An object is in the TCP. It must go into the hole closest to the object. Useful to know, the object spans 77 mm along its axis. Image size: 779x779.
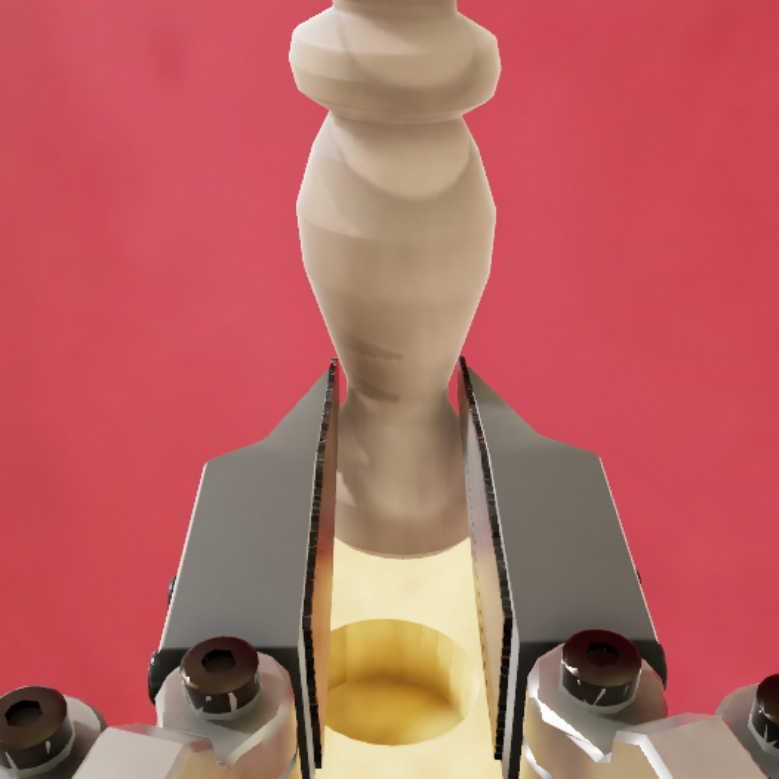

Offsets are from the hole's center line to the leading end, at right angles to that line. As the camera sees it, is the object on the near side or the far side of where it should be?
the far side
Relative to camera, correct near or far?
Near
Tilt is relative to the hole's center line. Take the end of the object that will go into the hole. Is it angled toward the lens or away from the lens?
Toward the lens
